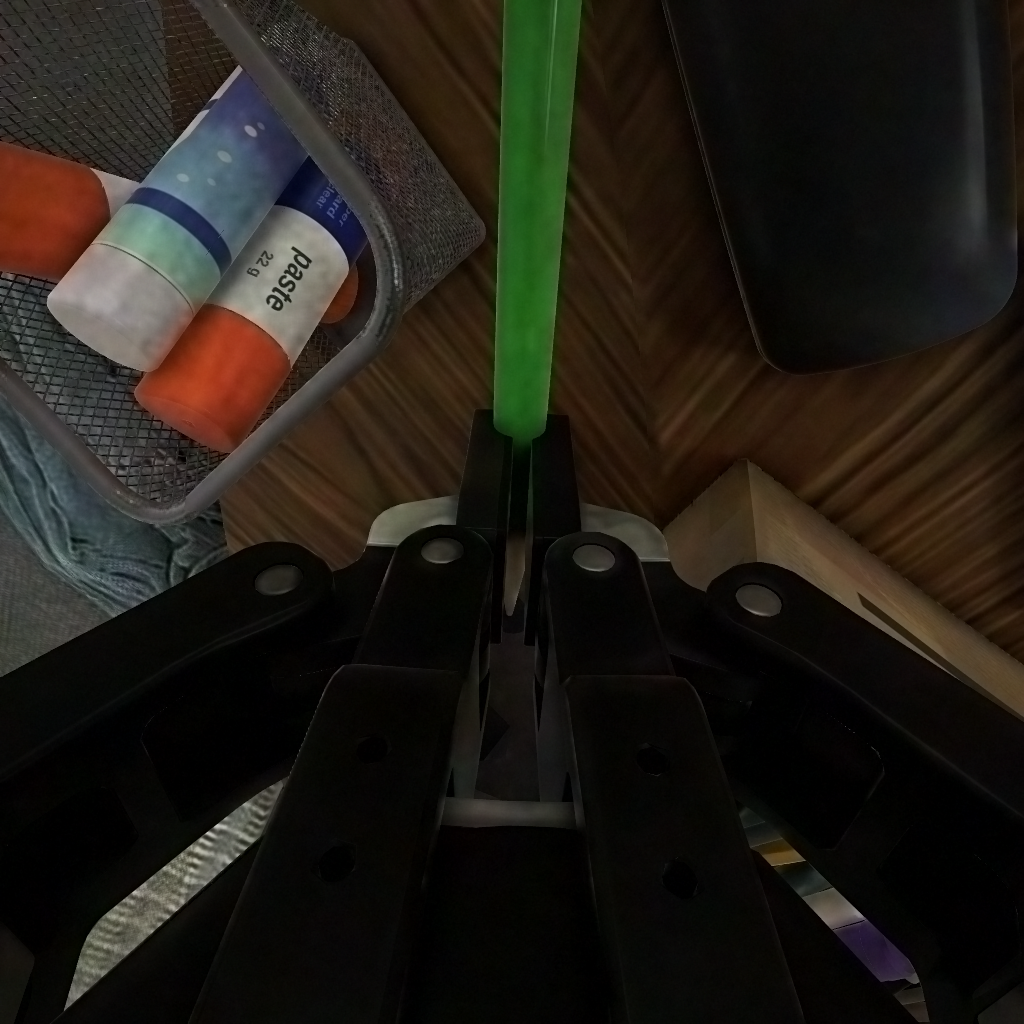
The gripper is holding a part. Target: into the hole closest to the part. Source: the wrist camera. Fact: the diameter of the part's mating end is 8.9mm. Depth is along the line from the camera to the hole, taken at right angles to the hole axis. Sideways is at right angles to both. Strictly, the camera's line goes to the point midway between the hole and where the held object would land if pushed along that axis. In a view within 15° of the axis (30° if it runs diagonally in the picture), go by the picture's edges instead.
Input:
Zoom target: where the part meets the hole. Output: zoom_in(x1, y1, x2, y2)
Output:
zoom_in(400, 470, 650, 720)
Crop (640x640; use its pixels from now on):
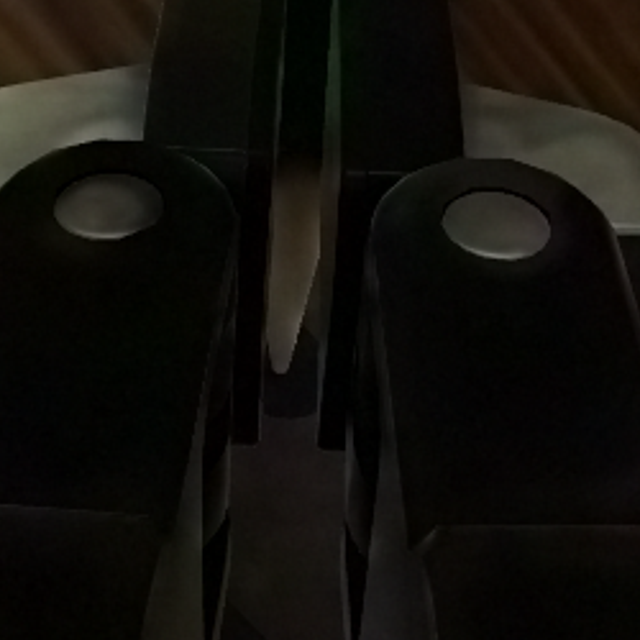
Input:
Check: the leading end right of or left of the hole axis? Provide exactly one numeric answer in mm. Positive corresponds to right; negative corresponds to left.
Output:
1.8
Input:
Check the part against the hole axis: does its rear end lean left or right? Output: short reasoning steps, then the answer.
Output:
Leading end at [280, 368]
30 mm back along its center line: [297, 59]
If it were straight, that would be at [459, 97]
The difference has a component of 155.6 px left
At about 13.96 px/mm, that's 155.6 / 13.96 = 11.1 mm
Its rear end leans asin(11.1 / 30) = 22° that way, so its leading end points right
Answer: Left
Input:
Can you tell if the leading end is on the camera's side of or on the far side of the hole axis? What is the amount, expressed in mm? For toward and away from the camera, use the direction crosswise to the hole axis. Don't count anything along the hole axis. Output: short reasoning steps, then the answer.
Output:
Leading end at [280, 368], hole at [261, 355]
Gap along the axis ≈ 2.9 mm
Pushed straight in, it lands at [265, 390]
Its miss has a component of 27.6 px towards the camera
Scale that way ≈ 7.74 px/mm
Offset = 27.6 / 7.74 = 3.6 mm
Answer: 3.6 mm to the camera's side
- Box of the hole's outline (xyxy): [188, 295, 333, 418]
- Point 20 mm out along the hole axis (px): [371, 187]
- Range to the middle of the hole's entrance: 14.1 cm
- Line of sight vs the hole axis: 51°
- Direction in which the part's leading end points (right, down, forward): [-0.04, 0.82, 0.57]
